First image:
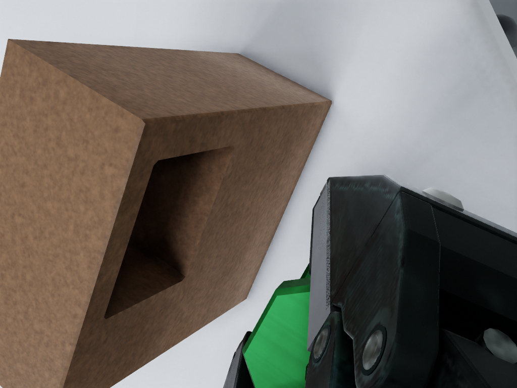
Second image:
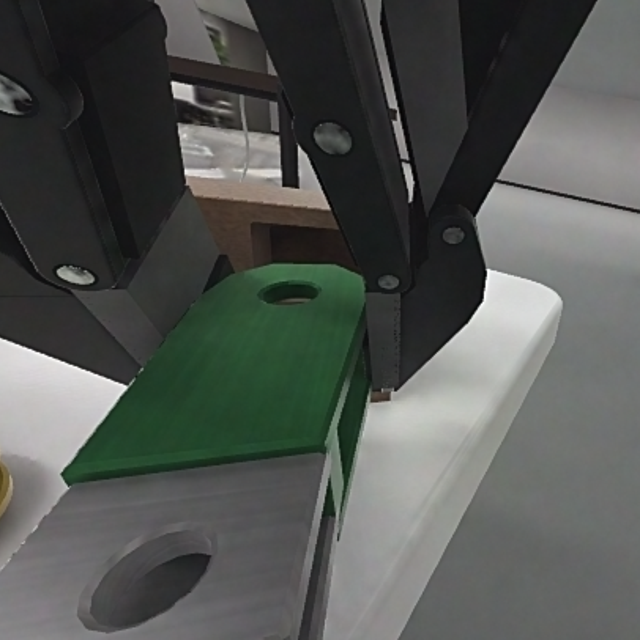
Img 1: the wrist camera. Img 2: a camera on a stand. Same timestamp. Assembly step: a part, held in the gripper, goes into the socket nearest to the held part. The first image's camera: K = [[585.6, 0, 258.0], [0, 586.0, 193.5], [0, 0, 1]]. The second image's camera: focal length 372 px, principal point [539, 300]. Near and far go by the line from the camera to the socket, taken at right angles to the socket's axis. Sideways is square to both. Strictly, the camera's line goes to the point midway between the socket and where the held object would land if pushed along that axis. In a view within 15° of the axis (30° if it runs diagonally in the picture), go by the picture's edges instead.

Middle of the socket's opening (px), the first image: [172, 229]
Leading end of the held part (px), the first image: [285, 291]
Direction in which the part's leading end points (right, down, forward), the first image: [-0.81, -0.53, 0.24]
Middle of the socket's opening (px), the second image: [317, 265]
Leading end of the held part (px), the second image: [312, 304]
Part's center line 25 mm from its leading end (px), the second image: [288, 361]
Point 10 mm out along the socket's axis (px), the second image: [313, 276]
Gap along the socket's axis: 24.5 mm
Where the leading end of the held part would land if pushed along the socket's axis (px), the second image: [320, 273]
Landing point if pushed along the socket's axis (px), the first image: [181, 222]
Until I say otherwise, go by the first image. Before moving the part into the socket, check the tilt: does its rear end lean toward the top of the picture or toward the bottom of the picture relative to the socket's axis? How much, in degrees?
Down, 1°
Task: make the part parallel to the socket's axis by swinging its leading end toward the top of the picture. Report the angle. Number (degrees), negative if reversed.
-1
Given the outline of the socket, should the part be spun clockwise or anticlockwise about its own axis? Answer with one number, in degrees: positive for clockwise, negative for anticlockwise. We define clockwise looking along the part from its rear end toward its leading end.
4
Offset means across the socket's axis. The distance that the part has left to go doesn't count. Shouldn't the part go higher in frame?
No
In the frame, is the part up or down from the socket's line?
It's up from the line in the frame.
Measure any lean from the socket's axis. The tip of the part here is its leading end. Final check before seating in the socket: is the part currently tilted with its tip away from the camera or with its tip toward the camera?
It is tilted with its tip 7° toward the camera.
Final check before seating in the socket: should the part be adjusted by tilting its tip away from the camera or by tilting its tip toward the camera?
It should be adjusted by tilting its tip 7° away from the camera.
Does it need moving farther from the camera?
No.
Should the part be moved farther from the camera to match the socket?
No
